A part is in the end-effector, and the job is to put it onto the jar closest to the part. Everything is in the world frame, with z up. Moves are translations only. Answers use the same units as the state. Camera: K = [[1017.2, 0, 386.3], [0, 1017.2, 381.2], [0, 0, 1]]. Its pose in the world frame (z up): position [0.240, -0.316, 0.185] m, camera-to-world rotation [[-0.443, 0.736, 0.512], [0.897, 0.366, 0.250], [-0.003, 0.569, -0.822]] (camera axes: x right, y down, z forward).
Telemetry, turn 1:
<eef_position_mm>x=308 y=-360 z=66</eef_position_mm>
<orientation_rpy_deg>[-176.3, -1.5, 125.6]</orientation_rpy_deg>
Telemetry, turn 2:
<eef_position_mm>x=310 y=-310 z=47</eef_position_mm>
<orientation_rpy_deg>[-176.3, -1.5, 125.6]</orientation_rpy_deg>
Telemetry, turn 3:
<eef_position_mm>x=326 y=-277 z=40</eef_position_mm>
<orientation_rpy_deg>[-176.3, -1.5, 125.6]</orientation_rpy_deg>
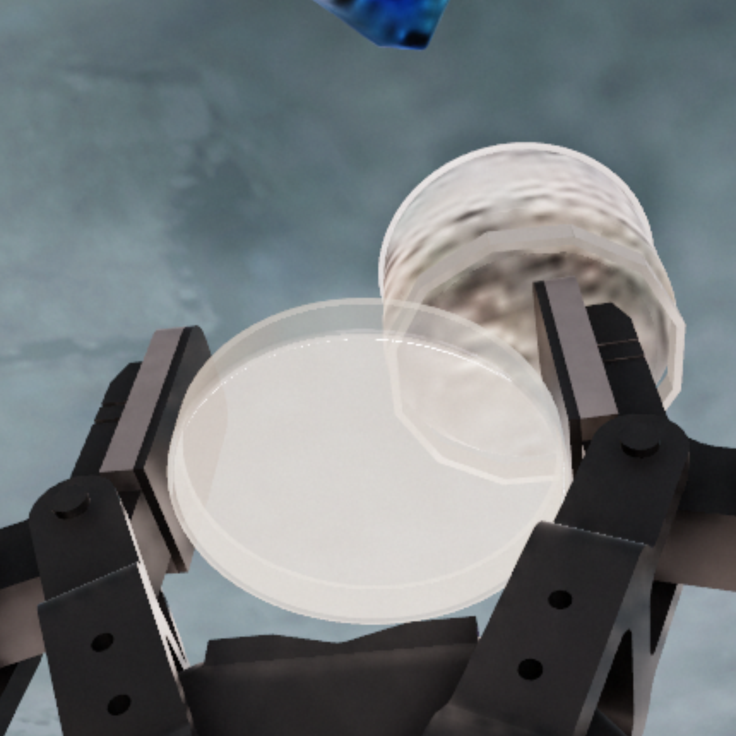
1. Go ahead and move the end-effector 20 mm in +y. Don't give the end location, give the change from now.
x=0 y=20 z=0
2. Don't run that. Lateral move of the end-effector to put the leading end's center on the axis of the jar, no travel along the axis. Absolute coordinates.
x=315 y=-251 z=40
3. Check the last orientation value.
[-176.3, -1.5, 125.6]
